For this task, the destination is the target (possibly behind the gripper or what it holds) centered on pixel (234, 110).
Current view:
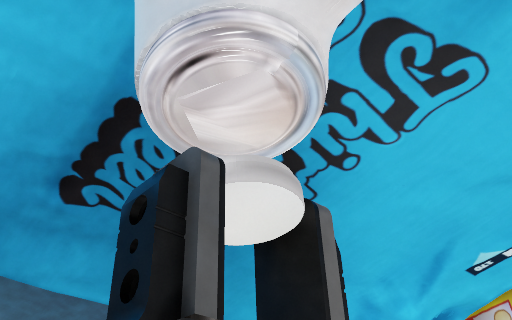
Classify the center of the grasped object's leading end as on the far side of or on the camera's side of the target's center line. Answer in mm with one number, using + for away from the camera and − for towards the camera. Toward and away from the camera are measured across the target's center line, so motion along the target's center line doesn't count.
-3.0

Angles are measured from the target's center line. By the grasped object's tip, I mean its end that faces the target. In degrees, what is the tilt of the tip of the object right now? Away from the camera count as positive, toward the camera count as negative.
-7°

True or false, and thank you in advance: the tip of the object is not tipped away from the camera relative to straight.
True

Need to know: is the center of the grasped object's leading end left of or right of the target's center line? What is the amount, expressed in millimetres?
Right, 0.8 mm
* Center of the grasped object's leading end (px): [240, 187]
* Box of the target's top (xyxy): [166, 54, 301, 156]
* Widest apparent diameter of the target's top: 135 px
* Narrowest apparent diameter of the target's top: 102 px
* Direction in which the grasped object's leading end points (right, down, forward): [-0.08, -0.80, 0.59]
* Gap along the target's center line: 32.4 mm
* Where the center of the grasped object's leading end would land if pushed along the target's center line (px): [236, 102]
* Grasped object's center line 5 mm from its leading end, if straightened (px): [241, 203]
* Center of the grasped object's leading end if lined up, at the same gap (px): [237, 195]
